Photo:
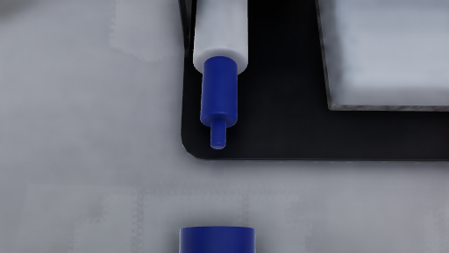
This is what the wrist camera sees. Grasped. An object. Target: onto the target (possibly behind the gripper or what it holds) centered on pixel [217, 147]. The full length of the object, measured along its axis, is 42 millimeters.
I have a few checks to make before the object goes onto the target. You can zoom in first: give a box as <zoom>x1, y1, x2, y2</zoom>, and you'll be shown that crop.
<zoom>100, 53, 300, 253</zoom>
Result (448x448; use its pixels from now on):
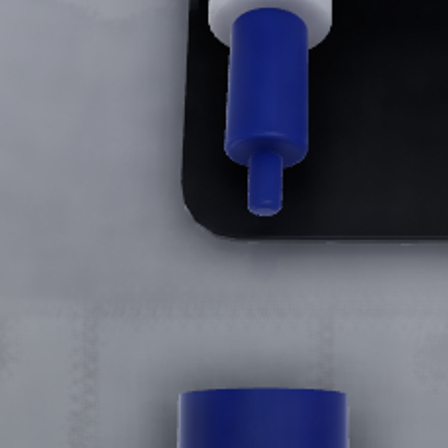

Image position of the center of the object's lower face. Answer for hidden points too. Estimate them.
(263, 395)

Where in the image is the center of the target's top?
(264, 212)

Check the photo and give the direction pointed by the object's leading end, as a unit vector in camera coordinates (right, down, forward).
[0.00, -0.93, 0.36]

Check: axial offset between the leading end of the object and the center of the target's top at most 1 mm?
No

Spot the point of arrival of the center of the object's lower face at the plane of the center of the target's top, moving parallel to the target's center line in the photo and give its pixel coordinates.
(265, 203)

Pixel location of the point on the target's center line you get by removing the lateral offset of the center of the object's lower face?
(262, 399)

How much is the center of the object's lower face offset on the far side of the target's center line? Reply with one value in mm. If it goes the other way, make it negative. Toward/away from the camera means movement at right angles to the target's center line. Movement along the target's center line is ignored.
-3

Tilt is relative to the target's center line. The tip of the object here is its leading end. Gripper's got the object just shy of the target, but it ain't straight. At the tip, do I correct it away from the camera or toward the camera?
Away

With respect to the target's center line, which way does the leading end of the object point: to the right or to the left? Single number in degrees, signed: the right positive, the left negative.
0

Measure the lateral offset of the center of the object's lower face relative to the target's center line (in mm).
3 mm
